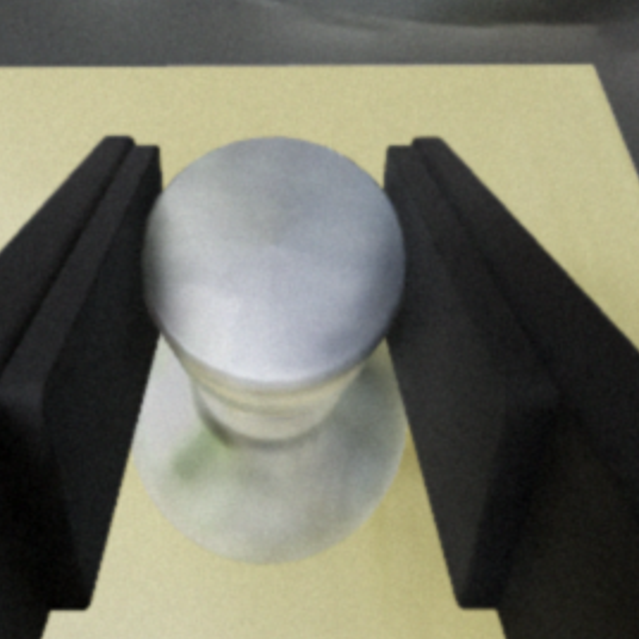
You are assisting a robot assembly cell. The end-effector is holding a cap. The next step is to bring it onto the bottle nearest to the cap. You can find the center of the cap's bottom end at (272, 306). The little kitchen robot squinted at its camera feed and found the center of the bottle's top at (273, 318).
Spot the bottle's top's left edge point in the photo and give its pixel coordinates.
(179, 312)

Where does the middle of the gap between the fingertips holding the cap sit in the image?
(272, 221)

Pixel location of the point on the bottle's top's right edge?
(366, 325)

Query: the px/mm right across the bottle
6.9

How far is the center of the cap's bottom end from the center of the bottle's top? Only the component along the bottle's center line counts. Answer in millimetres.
4.5 mm

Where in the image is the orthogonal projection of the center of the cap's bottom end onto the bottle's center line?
(273, 308)

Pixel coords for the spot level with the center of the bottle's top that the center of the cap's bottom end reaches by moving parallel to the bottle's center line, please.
(271, 316)

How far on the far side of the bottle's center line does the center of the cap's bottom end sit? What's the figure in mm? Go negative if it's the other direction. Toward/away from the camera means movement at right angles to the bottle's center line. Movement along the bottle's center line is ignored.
0.3

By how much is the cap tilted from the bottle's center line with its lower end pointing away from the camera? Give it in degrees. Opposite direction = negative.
2

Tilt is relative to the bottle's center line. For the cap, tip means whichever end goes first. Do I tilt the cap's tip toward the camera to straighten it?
Yes.

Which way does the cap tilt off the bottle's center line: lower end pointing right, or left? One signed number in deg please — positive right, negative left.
0
